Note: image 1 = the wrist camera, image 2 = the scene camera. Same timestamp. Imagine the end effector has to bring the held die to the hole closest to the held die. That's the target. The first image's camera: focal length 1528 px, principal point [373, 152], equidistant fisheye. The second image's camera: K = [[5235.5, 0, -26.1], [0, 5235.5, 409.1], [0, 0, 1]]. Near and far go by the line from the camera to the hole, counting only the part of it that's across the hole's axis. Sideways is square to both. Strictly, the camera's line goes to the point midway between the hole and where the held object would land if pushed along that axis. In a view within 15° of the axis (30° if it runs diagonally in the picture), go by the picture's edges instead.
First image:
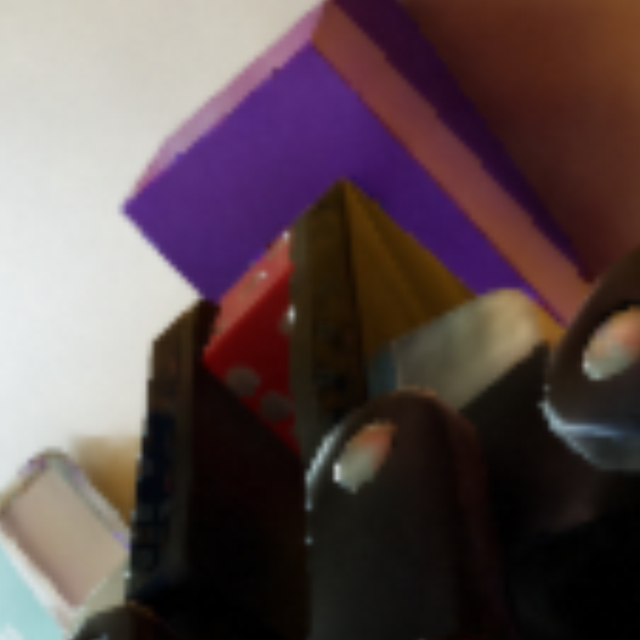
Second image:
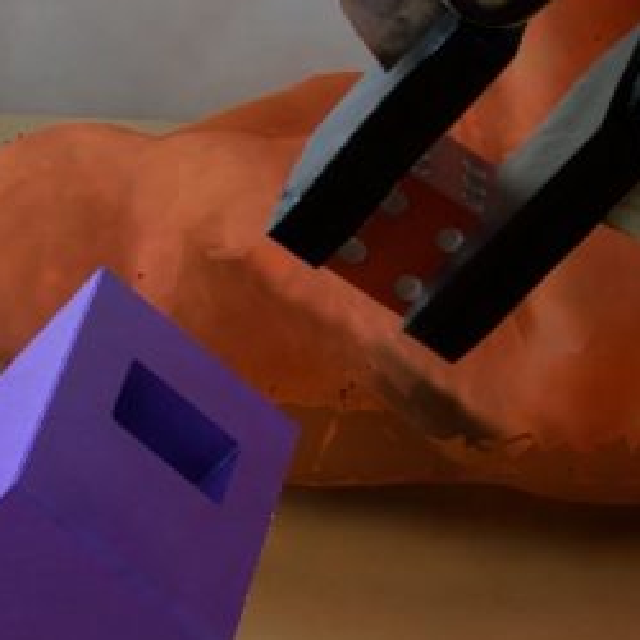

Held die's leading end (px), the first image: [318, 308]
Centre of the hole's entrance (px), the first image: [346, 268]
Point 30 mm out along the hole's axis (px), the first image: [329, 375]
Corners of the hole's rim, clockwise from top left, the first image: [247, 261], [351, 173], [445, 274], [341, 359]
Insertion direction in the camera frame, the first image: [0.04, -0.26, 0.97]
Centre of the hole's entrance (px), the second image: [176, 431]
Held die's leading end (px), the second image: [365, 261]
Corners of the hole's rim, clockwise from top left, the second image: [133, 356], [241, 444], [220, 507], [109, 417]
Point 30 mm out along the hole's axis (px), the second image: [354, 246]
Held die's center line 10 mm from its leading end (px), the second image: [421, 196]
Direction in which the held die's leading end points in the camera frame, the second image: [-0.55, 0.68, 0.48]
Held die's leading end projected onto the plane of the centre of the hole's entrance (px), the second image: [204, 428]
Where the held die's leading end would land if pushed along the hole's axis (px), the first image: [336, 219]

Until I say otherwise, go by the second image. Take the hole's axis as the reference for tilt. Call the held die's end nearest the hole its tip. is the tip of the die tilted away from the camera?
yes

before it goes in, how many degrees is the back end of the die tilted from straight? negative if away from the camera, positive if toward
+2°

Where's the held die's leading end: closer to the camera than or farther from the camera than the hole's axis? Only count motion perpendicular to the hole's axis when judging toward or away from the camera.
Farther

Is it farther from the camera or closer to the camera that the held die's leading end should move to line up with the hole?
Closer

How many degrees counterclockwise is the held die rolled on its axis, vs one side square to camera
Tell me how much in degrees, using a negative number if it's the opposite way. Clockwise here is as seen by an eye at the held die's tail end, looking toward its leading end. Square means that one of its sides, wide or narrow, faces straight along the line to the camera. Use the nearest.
+16

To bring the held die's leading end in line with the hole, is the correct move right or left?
Left

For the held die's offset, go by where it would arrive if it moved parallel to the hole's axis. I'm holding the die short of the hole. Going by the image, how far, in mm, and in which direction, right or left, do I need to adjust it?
2.0 mm, left

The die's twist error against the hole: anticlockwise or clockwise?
The twist error is anticlockwise.

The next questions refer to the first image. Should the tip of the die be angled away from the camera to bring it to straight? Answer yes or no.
yes
